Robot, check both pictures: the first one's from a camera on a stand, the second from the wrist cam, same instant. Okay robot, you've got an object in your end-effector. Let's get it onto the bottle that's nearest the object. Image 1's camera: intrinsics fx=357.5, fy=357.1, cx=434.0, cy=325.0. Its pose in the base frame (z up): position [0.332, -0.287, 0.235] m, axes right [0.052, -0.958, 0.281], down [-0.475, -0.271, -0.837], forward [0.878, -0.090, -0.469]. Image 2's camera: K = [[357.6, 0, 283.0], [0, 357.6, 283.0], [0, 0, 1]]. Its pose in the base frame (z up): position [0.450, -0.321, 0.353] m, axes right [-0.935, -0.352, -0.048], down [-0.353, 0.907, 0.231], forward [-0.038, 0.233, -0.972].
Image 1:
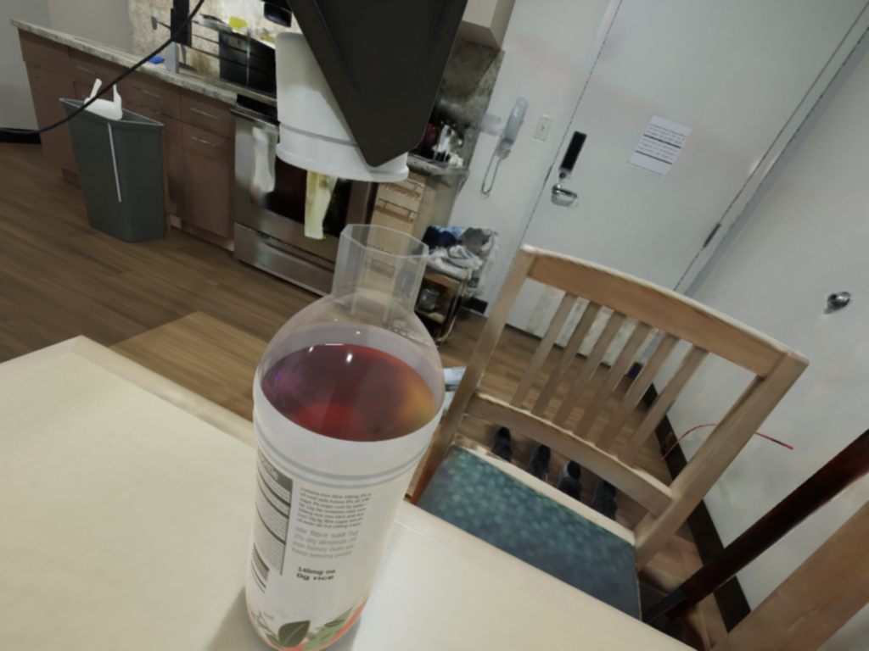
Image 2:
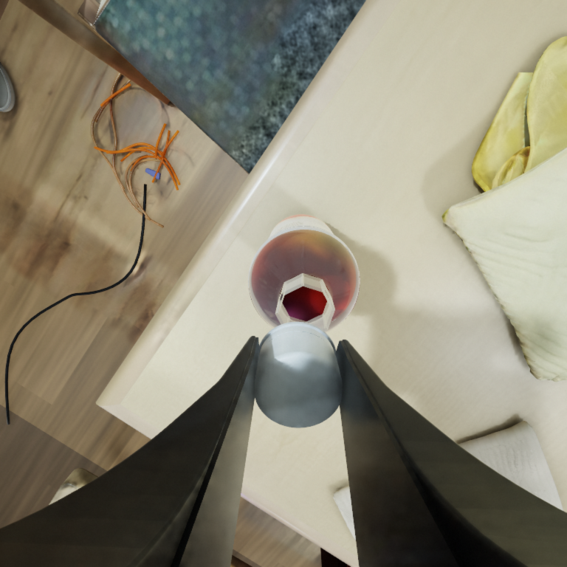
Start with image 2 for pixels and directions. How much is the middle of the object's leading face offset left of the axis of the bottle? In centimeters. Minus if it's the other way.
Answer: 0.34

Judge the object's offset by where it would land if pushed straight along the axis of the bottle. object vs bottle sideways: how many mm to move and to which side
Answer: 3.4 mm, right

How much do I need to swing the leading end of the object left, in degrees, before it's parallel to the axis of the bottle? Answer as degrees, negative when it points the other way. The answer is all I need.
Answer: -1

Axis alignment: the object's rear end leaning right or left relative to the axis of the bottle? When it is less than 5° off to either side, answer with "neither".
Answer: neither

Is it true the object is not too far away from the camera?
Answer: No

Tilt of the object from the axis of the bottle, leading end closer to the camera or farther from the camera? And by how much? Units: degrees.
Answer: closer, 6°
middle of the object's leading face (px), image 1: [345, 164]
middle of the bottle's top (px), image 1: [387, 239]
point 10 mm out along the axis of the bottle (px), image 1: [396, 204]
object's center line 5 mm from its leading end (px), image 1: [346, 143]
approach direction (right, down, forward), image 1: [-0.28, 0.84, 0.47]
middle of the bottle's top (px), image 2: [304, 311]
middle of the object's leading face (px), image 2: [296, 357]
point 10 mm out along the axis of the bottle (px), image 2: [305, 319]
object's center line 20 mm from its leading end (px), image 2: [297, 387]
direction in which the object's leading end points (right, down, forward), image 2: [0.02, -0.33, 0.94]
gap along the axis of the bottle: 1.60 cm
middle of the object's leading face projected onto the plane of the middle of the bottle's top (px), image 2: [297, 341]
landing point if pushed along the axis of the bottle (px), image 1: [335, 226]
